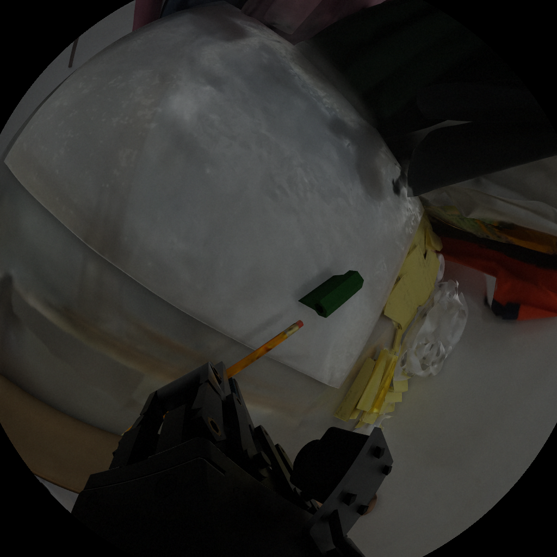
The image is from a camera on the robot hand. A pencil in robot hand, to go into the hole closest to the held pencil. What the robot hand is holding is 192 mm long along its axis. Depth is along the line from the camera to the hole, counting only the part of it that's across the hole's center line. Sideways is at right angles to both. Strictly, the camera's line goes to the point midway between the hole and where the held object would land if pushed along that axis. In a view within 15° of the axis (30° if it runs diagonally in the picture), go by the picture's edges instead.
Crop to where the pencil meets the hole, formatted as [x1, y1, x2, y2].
[250, 260, 350, 360]
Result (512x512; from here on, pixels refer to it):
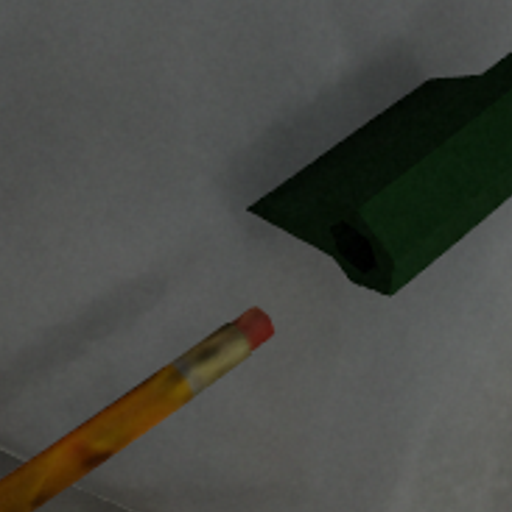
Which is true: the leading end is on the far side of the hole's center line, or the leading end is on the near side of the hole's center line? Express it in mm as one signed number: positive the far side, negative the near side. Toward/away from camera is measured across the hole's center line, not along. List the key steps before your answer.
Leading end at [265, 318], hole at [353, 247]
Gap along the axis ≈ 18.5 mm
Pushed straight in, it lands at [343, 259]
Its miss has a component of 15.2 px to the far side
Scale that way ≈ 2.49 px/mm
Offset = 15.2 / 2.49 = 6.1 mm
Answer: 6.1
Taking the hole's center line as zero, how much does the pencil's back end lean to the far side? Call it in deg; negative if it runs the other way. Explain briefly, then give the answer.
If it were straight, the pencil would be seen about 70° from end-on
It's seen about 69° from end-on
Its back end leans 70 - 69 = 1° to the near side, so its leading end points to the far side
Answer: -1
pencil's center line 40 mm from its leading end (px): [75, 454]
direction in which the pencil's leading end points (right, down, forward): [0.79, -0.48, 0.39]
